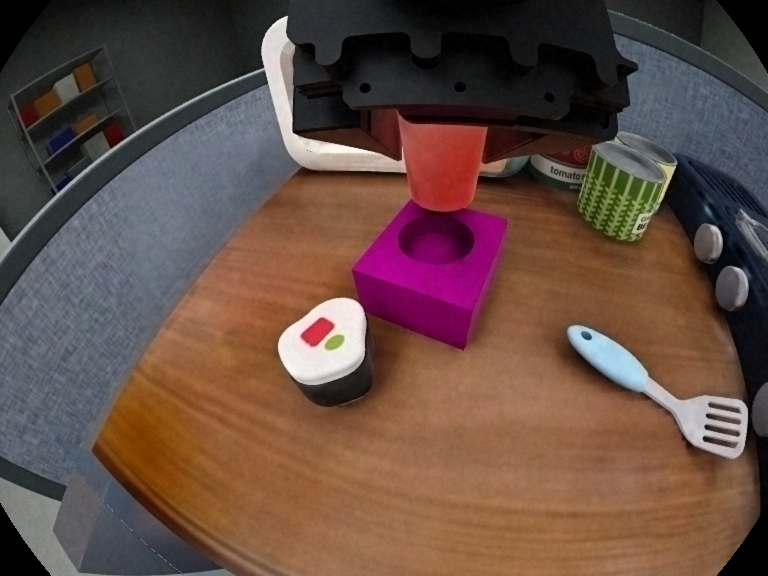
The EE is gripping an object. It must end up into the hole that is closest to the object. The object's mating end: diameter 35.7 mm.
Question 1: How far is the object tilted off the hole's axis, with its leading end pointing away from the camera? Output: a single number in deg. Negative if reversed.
-2.3

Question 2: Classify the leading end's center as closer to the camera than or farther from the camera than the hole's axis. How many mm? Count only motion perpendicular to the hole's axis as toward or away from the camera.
25.7 mm farther

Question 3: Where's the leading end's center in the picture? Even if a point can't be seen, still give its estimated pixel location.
(442, 197)

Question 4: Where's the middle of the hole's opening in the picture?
(436, 237)

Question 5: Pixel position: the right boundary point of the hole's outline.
(474, 239)

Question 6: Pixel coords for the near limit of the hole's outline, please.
(435, 264)

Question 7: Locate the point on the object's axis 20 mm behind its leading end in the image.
(442, 162)

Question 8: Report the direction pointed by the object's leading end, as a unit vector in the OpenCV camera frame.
[0.09, 0.69, 0.72]

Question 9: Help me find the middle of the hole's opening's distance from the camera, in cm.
14.7 cm

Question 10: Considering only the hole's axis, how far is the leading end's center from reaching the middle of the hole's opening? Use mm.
7.0 mm

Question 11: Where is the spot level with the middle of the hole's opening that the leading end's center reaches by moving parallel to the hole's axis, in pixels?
(441, 207)

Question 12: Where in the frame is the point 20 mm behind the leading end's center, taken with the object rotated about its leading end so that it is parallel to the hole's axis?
(442, 163)
